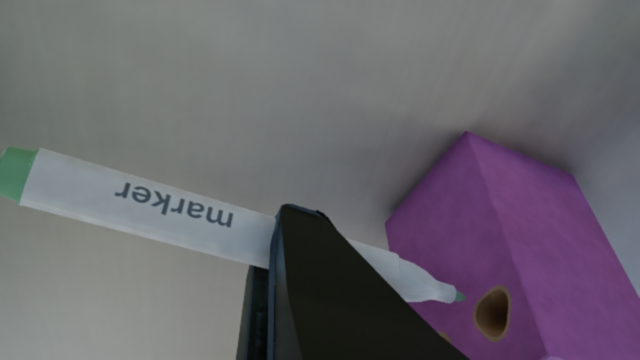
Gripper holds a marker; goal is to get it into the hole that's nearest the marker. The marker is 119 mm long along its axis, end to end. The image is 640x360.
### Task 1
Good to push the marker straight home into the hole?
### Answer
No. Shift the marker 1.9 mm down in the image and 3.7 mm toward the camera. Then guide it straight in.
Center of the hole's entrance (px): (492,313)
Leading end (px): (464,298)
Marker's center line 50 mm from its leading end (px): (304,253)
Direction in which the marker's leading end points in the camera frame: [0.89, 0.30, 0.35]
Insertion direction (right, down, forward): [0.89, 0.30, 0.35]
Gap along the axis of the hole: 7.4 mm
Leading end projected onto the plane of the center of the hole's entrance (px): (485,304)
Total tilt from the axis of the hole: 0°
